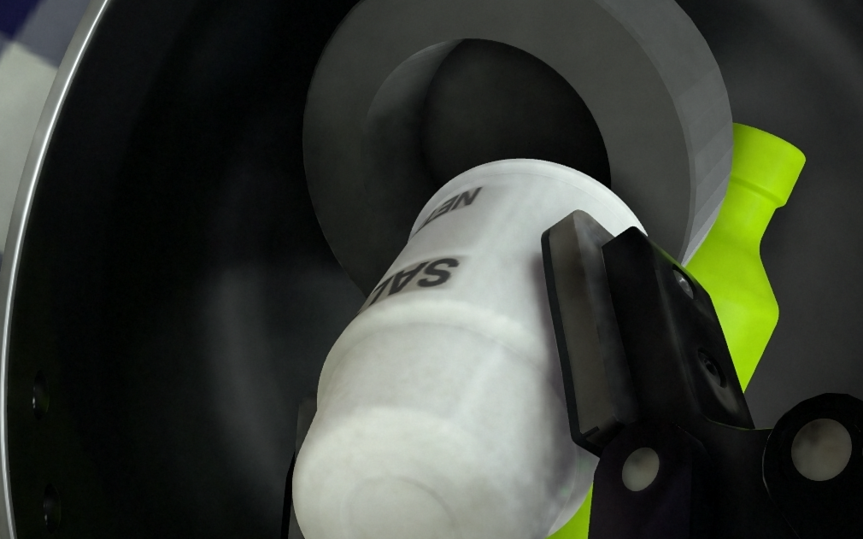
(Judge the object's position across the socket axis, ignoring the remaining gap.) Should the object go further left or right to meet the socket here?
left
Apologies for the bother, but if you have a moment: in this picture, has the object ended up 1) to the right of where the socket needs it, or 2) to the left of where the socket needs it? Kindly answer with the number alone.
1
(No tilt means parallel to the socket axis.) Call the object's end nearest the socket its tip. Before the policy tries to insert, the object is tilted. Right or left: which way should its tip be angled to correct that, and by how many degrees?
Right, 9.9 degrees
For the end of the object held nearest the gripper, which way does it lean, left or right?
right
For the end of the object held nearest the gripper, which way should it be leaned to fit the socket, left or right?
left
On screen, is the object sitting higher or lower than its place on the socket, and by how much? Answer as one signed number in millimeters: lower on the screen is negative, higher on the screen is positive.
-15 mm
